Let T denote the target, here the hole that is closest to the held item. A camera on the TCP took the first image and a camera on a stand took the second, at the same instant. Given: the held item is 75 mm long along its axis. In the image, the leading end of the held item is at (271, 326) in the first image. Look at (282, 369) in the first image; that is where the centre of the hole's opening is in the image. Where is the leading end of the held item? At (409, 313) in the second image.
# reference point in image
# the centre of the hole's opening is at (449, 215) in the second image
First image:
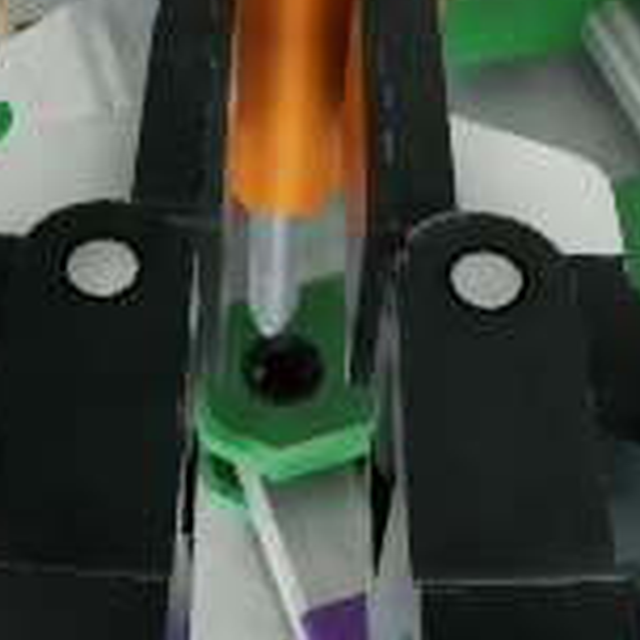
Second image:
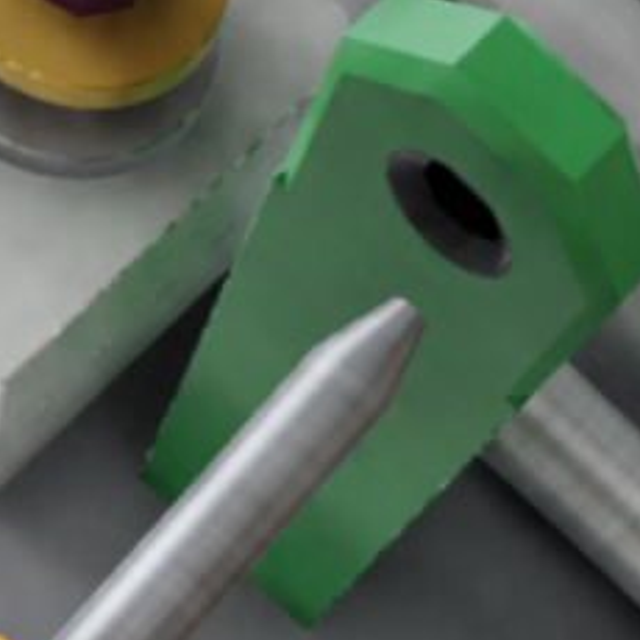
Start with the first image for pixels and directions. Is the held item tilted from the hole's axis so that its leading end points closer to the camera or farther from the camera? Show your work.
Leading end at (271, 326)
50 mm back along its center line: (286, 55)
If it were straight, that would be at (289, 78)
The difference has a component of 23.1 px farther from the camera
At about 8.26 px/mm, that's 23.1 / 8.26 = 2.8 mm
Its tail end leans asin(2.8 / 50) = 3° that way, so its leading end points closer to the camera
Answer: Closer
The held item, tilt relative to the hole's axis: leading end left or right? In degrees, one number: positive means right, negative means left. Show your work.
Leading end at (271, 326)
50 mm back along its center line: (286, 55)
If it were straight, that would be at (289, 78)
The difference has a component of 4.6 px left
At about 10.48 px/mm, that's 4.6 / 10.48 = 0.4 mm
Its tail end leans asin(0.4 / 50) = 0° that way
Answer: 0
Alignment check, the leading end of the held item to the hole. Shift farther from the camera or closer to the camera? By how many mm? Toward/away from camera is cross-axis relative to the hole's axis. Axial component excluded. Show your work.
The first image: leading end at (271, 326), hole at (282, 369)
The second image: leading end at (409, 313), hole at (449, 215)
Let g be the gap along the axis, d the offset away from the first image's camera, and s the offset to the right in the first image
s ≈ -1.8 mm
In the first image it looks 5.2 mm out along the axis: 0.44 g + 0.9 d + 0.01 s = 5.2
In the second image it looks 6.2 mm out along the axis: 0.9 g + 0.14 d + 0.42 s = 6.2
Solving: g = 7.4 mm, d = 2.2 mm
Answer: Closer, 2.2 mm
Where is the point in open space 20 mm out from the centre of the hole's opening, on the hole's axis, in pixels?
(289, 293)
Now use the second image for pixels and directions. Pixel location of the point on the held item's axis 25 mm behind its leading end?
(154, 603)
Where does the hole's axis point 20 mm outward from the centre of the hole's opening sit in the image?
(242, 420)
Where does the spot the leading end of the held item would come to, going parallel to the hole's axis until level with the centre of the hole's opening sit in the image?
(482, 239)
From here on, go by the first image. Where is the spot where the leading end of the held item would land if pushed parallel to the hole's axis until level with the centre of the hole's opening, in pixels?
(269, 352)
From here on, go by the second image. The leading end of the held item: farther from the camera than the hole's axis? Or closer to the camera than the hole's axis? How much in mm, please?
Closer, 1.0 mm
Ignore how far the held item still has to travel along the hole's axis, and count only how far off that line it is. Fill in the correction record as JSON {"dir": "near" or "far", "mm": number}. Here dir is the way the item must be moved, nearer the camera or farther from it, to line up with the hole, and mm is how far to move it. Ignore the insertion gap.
{"dir": "far", "mm": 1.0}
